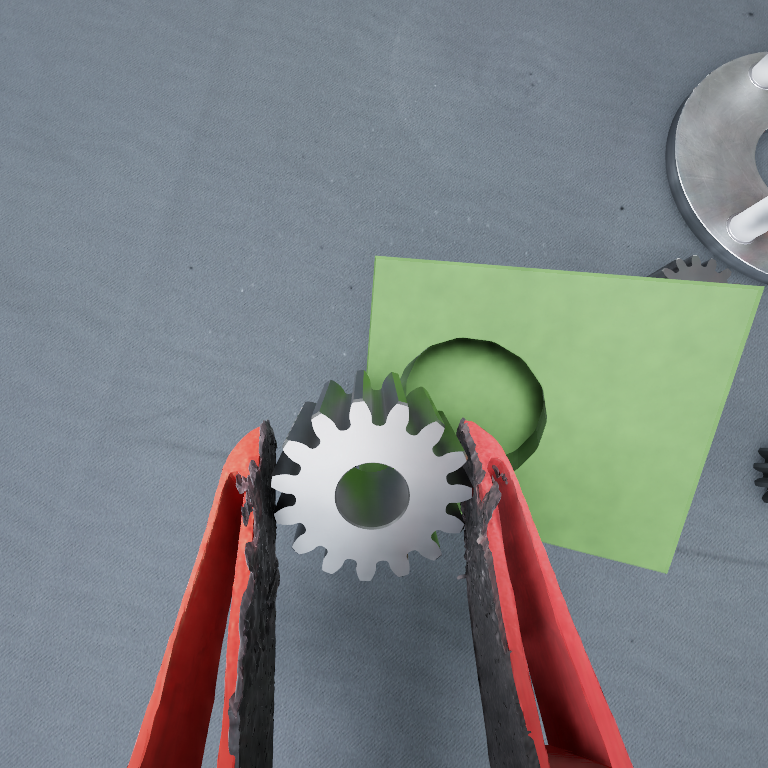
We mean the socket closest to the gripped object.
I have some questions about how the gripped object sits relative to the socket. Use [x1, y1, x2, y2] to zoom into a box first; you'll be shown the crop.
[220, 260, 680, 720]
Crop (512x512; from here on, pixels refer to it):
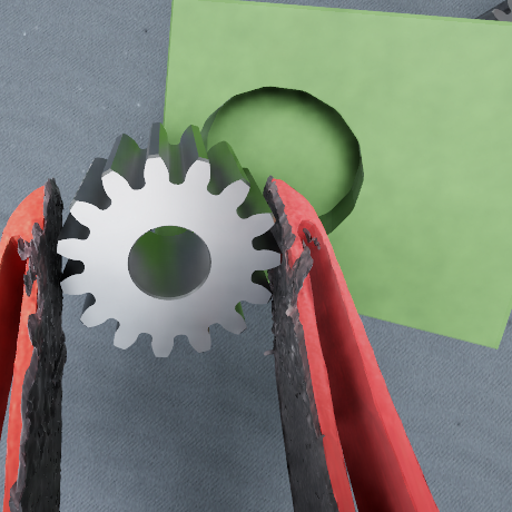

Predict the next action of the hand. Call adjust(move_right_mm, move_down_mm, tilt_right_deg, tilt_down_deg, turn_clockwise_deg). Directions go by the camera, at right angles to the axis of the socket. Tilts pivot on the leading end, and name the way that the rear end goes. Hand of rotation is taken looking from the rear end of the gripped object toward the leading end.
adjust(22.6, -5.7, -20, 0, 0)

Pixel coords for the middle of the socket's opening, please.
(273, 170)

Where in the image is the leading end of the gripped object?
(168, 207)

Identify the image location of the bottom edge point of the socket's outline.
(269, 246)

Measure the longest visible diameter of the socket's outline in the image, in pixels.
171

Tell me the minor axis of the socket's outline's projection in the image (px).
158

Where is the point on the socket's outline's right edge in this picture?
(363, 179)

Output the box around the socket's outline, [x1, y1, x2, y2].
[193, 86, 363, 246]

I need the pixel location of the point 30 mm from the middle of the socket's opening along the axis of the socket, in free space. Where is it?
(255, 216)

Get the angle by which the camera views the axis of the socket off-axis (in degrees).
19

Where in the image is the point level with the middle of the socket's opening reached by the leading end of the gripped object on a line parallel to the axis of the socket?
(190, 181)
